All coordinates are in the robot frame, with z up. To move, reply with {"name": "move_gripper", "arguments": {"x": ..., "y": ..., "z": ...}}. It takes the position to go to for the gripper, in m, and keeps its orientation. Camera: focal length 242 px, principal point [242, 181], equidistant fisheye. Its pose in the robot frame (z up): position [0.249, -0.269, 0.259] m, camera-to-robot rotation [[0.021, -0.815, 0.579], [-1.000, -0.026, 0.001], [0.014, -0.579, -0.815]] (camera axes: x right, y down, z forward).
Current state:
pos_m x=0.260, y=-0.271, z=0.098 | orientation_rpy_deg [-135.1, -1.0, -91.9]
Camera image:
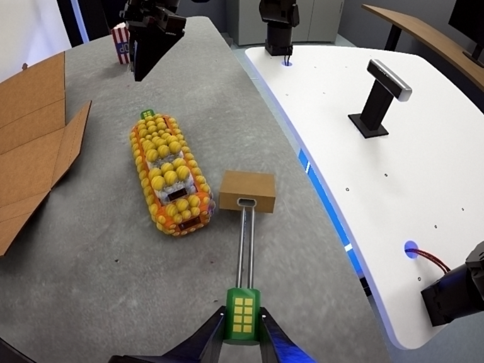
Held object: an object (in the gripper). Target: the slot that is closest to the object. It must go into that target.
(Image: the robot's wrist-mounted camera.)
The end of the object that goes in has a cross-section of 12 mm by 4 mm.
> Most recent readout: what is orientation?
[-135.1, -1.0, -91.9]

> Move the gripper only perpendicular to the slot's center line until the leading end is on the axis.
{"name": "move_gripper", "arguments": {"x": 0.258, "y": -0.269, "z": 0.094}}
